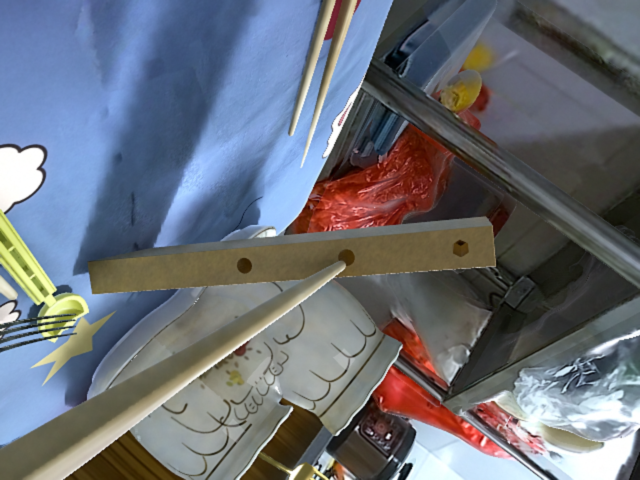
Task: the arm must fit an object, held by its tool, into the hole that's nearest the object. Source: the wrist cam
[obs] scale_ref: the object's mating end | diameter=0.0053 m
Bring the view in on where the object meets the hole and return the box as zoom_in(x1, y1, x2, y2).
zoom_in(300, 220, 400, 320)
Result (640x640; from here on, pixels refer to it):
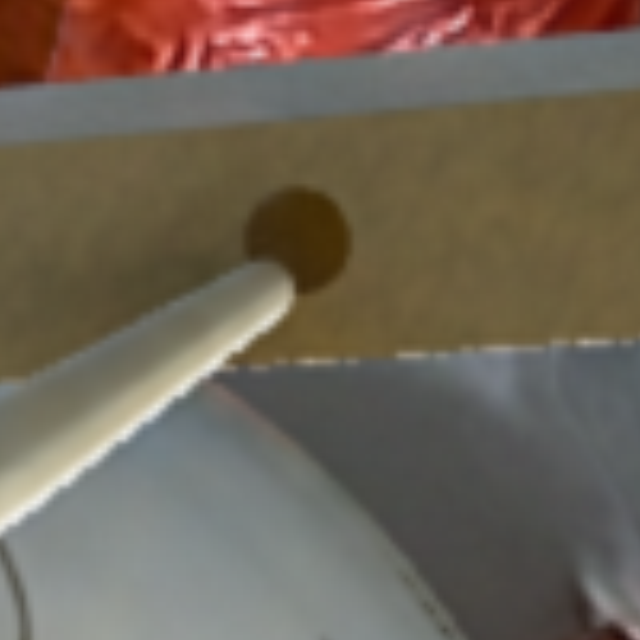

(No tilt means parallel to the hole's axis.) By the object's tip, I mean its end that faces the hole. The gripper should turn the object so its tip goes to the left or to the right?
So the tip goes to the left.

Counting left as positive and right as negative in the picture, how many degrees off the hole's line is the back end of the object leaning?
3.0°
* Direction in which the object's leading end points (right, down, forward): [0.31, -0.13, 0.94]
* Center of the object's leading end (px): (270, 285)

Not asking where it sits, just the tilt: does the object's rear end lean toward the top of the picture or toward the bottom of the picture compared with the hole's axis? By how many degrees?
1.4 degrees down

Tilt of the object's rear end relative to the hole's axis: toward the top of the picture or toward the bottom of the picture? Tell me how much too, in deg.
1.4 degrees down
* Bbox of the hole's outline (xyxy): [244, 186, 351, 294]
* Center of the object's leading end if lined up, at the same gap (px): (295, 241)
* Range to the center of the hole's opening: 22.1 cm

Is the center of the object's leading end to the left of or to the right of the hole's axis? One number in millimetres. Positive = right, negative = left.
-2

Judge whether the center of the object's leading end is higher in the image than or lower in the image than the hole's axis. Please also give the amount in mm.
3 mm lower

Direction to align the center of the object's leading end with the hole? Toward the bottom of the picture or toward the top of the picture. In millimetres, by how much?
3 mm up
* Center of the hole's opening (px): (297, 240)
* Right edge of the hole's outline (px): (351, 242)

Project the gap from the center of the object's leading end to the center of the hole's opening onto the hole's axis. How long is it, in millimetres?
Can't tell exactly when looking along the axis: about 0 to 7 mm. A look from the side would settle it.
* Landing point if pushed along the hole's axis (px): (272, 284)
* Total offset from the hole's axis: 3 mm
